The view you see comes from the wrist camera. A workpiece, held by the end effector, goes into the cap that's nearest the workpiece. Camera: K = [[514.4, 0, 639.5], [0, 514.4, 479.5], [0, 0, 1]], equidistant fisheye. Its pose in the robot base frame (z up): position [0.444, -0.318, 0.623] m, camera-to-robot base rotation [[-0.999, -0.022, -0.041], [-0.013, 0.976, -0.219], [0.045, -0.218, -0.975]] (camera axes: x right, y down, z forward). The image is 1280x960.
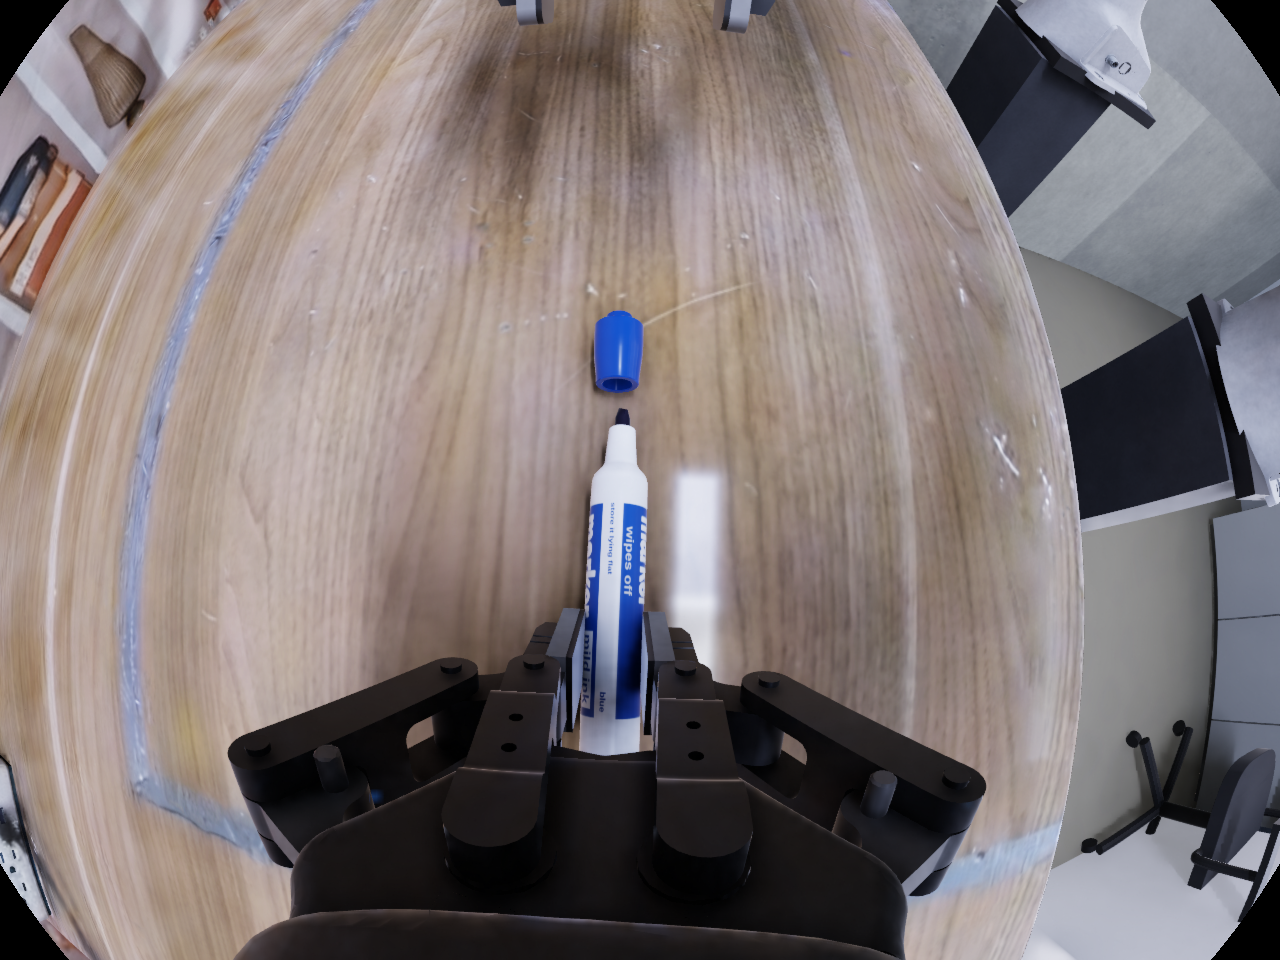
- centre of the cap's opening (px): (617, 384)
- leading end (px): (621, 406)
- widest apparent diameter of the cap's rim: 30 px
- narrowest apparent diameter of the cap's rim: 12 px
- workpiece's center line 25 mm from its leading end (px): (618, 476)
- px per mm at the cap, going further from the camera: 1.1
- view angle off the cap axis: 67 degrees
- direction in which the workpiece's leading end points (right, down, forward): [0.03, -0.96, 0.29]
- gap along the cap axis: 9.5 mm
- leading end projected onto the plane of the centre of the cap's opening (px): (622, 381)
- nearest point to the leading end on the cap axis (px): (616, 410)
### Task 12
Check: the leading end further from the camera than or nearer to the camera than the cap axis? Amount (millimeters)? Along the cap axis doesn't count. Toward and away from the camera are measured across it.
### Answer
3.5 mm nearer
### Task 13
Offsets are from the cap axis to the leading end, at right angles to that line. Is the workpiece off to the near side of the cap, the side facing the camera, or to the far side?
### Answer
near
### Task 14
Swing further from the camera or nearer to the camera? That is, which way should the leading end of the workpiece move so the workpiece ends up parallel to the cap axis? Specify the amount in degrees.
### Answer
4 degrees nearer
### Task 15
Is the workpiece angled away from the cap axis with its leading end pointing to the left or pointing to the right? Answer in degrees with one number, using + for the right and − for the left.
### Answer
1
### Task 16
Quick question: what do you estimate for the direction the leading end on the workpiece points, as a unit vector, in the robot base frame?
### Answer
[-0.02, -1.00, -0.07]
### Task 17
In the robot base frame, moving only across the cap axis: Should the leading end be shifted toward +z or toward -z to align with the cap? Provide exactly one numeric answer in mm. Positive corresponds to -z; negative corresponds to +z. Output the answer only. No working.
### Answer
3.5
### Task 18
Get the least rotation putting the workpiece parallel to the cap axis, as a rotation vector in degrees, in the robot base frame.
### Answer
[-4, 0, 1]
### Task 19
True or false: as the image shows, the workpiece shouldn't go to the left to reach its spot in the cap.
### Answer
False
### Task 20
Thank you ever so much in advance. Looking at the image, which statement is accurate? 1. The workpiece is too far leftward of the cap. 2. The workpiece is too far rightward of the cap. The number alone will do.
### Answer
2
